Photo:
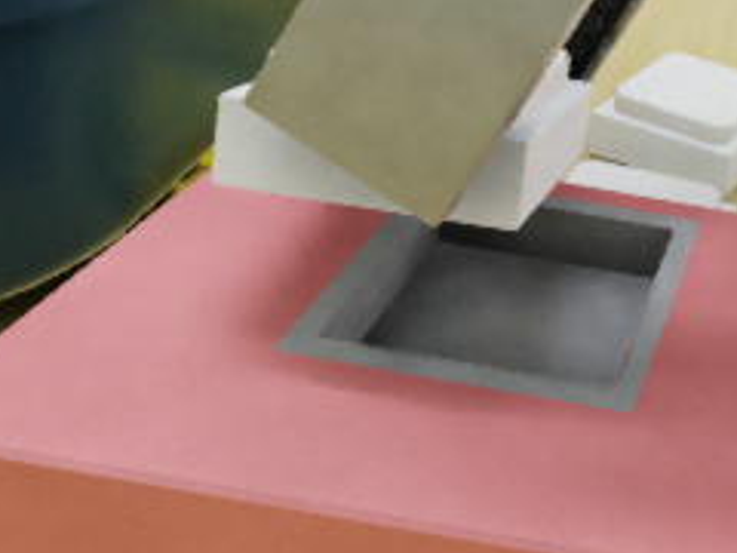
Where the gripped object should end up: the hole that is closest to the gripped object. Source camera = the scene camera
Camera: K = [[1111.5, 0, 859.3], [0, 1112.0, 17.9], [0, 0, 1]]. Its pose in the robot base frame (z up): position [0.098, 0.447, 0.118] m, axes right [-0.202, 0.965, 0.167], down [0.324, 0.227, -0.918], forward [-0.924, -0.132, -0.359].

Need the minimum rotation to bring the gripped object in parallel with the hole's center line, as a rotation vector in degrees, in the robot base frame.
[-2, 13, 0]

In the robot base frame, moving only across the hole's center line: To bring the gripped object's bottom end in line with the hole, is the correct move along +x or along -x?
-x

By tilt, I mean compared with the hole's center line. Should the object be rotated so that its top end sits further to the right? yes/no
no

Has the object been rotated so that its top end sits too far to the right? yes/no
yes

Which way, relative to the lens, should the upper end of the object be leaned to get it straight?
Toward the lens

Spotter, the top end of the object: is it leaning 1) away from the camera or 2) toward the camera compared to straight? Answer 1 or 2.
1

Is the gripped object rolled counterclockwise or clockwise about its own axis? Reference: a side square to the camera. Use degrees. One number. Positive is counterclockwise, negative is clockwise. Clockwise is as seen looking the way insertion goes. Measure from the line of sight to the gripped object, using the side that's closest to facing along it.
-18

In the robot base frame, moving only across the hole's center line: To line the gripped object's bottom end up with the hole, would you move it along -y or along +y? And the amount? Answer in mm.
11.4 mm +y

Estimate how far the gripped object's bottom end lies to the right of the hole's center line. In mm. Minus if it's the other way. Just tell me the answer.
-11.3

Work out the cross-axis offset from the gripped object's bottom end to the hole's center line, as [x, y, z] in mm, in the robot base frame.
[-2.7, 11.4, 0.0]
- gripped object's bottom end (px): (419, 167)
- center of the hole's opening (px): (515, 277)
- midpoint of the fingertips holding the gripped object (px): (439, 100)

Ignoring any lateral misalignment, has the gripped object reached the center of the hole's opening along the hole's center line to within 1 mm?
no
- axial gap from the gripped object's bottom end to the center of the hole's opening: 13.5 mm
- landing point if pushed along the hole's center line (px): (417, 265)
